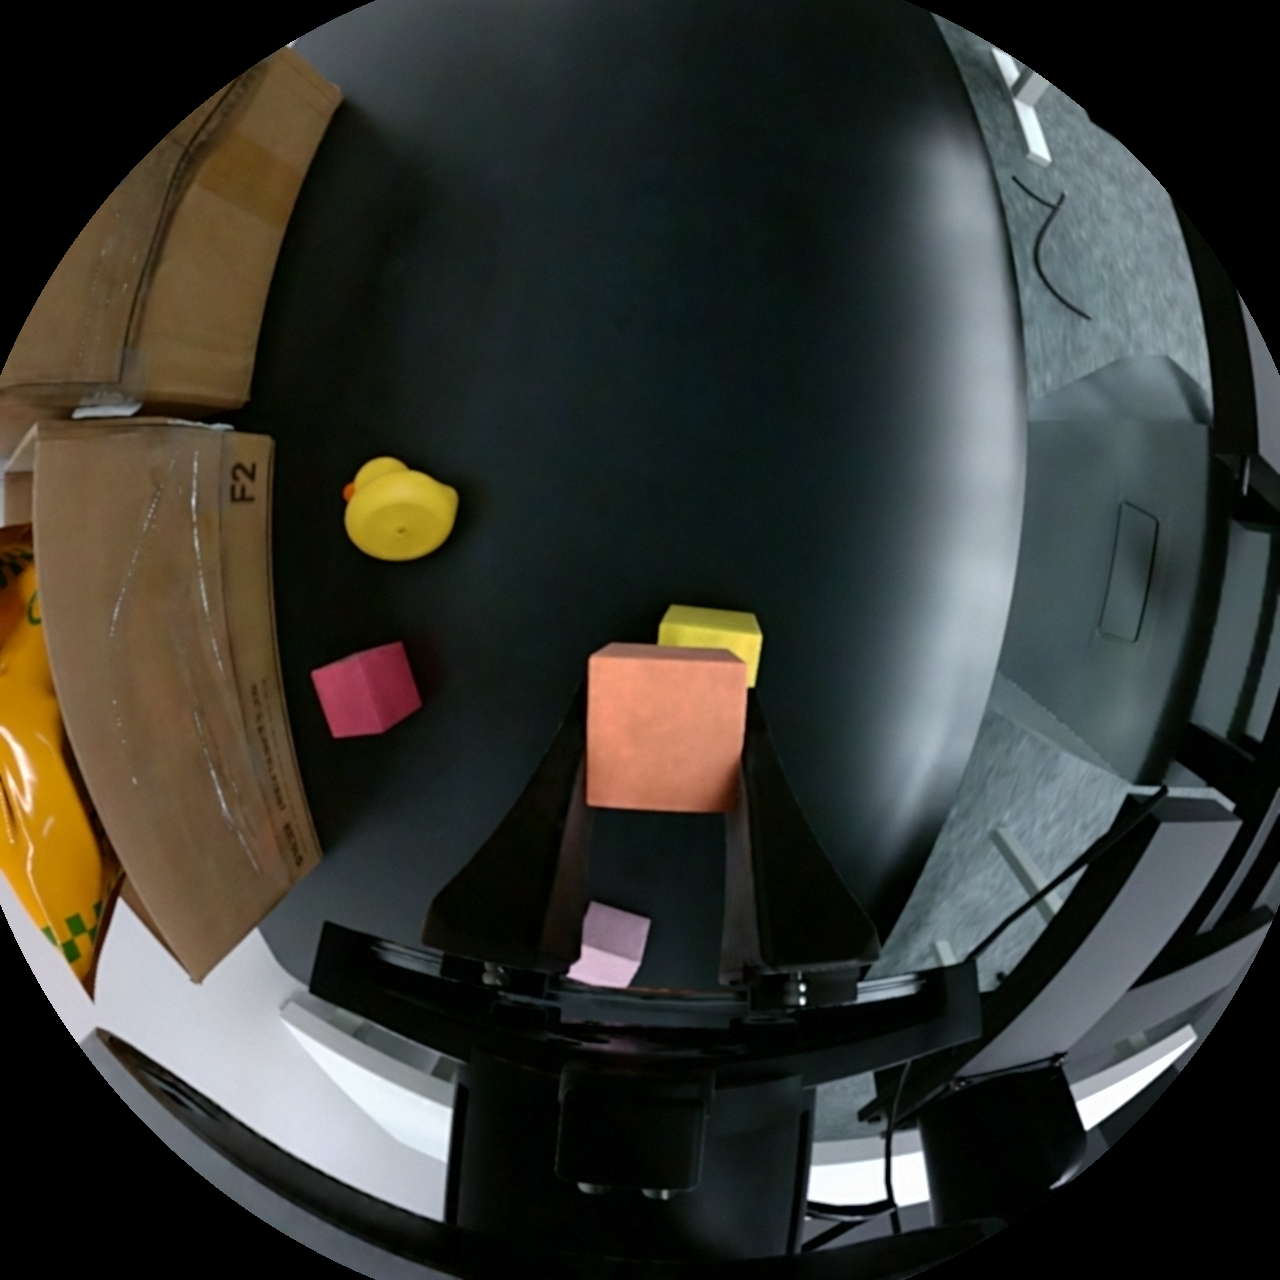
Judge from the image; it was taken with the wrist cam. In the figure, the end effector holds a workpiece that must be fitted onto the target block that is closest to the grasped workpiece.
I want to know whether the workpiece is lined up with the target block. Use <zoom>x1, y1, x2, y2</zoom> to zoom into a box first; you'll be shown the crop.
<zoom>580, 570, 870, 860</zoom>
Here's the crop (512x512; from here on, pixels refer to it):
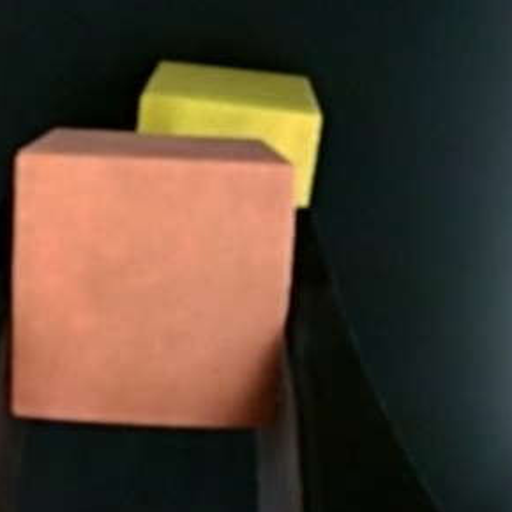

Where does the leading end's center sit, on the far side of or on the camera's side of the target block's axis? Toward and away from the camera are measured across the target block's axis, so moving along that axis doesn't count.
Far side

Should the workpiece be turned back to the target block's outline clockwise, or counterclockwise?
clockwise

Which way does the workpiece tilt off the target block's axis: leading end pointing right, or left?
Left

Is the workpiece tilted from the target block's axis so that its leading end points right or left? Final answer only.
Left

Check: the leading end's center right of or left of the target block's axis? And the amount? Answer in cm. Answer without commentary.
Left, 1.0 cm

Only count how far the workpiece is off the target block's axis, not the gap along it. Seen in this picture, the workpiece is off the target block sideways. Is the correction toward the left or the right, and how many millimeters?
Toward the right, 10 mm

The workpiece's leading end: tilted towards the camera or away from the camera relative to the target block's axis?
Away

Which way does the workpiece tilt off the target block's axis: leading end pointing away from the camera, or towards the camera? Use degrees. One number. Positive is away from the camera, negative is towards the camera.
11

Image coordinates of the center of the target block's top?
(219, 189)

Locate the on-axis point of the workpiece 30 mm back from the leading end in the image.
(151, 287)

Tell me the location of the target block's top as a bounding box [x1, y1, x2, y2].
[122, 91, 322, 281]

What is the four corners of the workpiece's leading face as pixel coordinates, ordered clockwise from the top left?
(51, 128), (264, 137), (250, 343), (46, 334)

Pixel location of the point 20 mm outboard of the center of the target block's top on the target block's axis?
(215, 226)

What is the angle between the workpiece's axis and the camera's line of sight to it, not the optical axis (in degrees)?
12 deg

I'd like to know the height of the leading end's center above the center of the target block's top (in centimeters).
2.7 cm

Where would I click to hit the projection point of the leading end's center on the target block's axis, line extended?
(213, 241)

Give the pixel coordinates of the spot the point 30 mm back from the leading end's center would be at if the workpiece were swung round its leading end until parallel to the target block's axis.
(127, 324)

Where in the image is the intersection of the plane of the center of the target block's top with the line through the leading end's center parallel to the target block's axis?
(168, 187)
